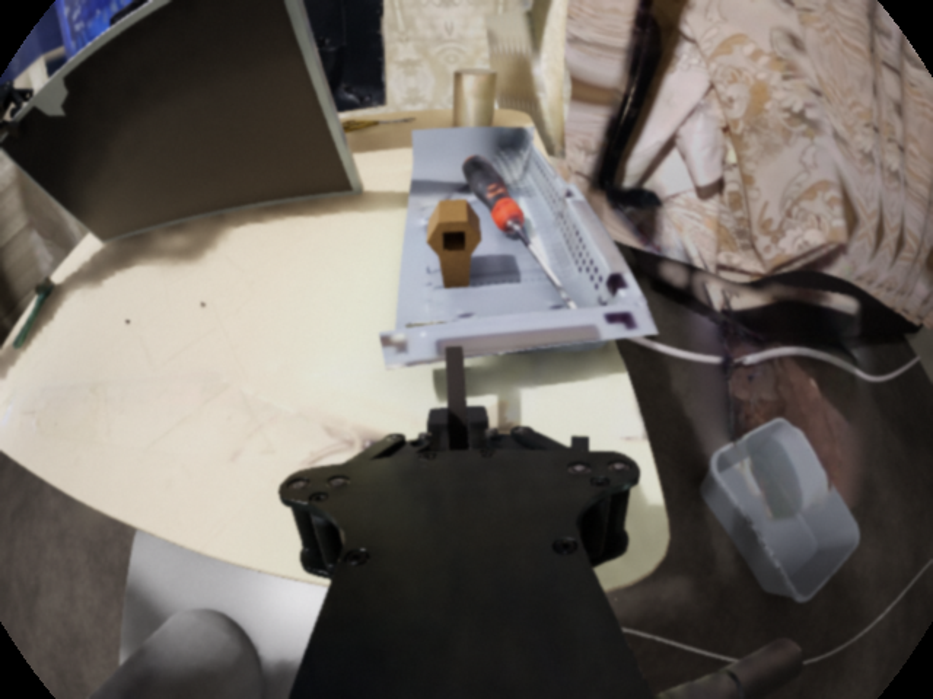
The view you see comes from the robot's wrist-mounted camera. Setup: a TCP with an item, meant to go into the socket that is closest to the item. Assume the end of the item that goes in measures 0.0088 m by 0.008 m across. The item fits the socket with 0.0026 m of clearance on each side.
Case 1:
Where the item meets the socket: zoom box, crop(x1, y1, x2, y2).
crop(300, 180, 580, 460)
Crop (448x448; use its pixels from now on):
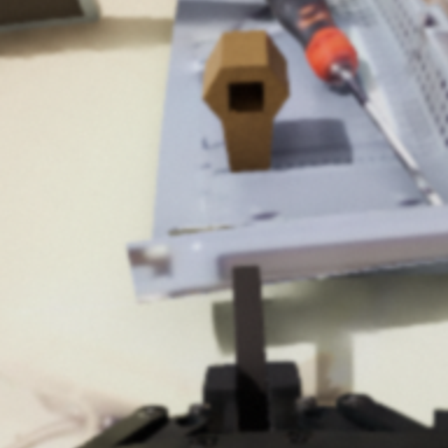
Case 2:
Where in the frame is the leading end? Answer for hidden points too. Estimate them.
(246, 273)
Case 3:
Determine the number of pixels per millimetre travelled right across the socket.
2.7
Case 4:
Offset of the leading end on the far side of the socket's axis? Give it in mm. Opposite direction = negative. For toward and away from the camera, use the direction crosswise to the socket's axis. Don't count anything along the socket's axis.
4.1
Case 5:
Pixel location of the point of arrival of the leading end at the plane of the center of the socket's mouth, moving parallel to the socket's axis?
(245, 106)
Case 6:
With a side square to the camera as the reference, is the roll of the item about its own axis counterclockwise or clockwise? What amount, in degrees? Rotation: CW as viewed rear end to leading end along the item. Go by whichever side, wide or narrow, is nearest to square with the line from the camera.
Can't tell exactly from this view: somewhere between 14 degrees clockwise and 15 degrees counterclockwise. I'd look again from closer, or from another side.
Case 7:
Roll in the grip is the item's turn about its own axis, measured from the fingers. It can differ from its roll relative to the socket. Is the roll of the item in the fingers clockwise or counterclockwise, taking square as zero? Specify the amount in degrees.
Can't tell exactly from this view: somewhere between 21 degrees clockwise and 8 degrees counterclockwise. I'd look again from closer, or from another side.
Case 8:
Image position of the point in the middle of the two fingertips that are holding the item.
(253, 394)
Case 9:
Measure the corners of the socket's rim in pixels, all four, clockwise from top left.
(227, 83), (263, 81), (264, 112), (229, 113)
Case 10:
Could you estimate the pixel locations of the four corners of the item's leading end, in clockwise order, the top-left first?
(231, 266), (259, 264), (260, 280), (234, 281)
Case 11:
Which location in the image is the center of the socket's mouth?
(245, 97)
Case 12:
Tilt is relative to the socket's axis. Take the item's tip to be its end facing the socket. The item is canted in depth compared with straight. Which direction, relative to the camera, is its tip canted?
Toward the camera
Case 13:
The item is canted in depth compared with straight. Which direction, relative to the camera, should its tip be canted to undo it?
Away from the camera
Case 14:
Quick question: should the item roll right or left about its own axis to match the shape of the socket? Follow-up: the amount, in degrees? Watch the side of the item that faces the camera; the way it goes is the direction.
Can't tell exactly from this view: somewhere between 12 degrees left and 17 degrees right. I'd look again from closer, or from another side.
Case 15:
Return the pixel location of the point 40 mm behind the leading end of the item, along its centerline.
(251, 409)
